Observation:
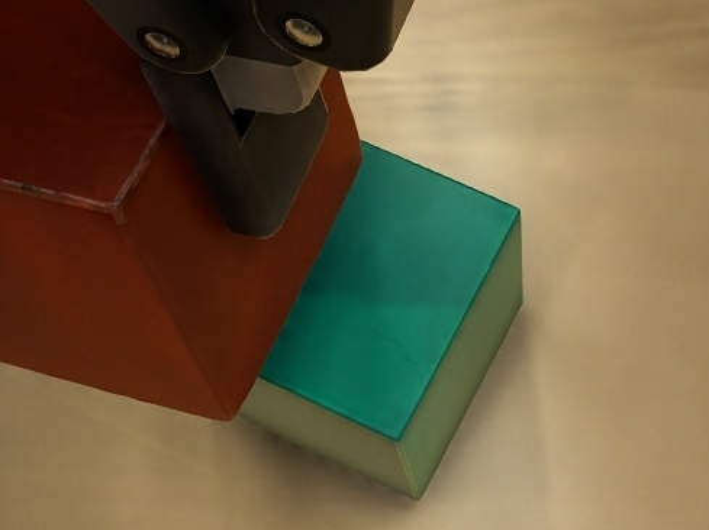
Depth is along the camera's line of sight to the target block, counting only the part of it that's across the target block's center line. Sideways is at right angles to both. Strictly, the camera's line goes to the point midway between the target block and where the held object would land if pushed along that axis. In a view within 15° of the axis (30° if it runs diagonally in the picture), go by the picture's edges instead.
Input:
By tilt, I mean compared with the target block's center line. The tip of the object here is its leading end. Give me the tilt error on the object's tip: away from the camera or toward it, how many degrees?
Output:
Toward the camera, 14°
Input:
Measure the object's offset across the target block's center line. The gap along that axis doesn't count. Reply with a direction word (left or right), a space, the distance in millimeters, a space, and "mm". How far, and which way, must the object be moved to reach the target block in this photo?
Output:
right 24 mm
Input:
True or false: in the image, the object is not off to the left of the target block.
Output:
False
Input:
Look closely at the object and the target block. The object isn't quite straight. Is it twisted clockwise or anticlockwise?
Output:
anticlockwise
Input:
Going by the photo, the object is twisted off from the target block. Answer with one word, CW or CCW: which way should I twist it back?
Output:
CW
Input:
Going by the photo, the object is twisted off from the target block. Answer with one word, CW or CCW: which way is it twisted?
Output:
CCW
